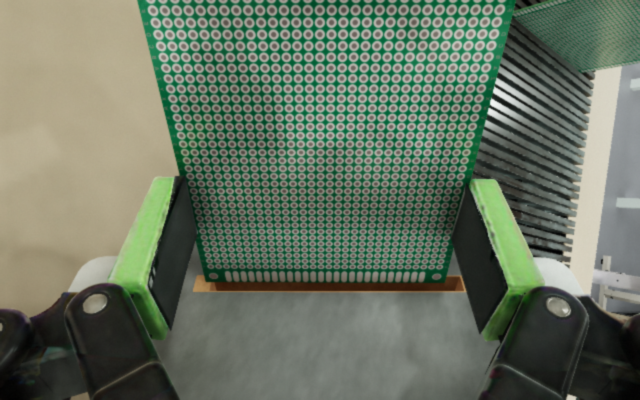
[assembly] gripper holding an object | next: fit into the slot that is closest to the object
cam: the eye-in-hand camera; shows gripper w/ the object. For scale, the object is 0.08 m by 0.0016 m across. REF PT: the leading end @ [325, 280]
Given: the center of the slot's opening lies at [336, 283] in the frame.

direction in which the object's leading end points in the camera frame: [0.00, 0.79, 0.62]
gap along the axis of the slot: 0.10 cm
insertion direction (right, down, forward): [0.00, 0.74, 0.67]
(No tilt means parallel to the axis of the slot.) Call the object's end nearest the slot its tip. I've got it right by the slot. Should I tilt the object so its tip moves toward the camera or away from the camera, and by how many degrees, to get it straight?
Tip away from the camera, 4°
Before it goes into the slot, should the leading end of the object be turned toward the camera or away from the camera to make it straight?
away
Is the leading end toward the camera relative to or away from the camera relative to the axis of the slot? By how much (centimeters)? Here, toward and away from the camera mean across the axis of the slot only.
away, 0.02 cm
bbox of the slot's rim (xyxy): [209, 276, 464, 291]
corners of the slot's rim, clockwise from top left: [212, 276], [460, 276], [464, 291], [209, 291]
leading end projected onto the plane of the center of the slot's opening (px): [324, 282]
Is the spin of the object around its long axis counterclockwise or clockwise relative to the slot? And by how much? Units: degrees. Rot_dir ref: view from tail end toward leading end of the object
0°
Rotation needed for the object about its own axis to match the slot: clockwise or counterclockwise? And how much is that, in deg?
0°
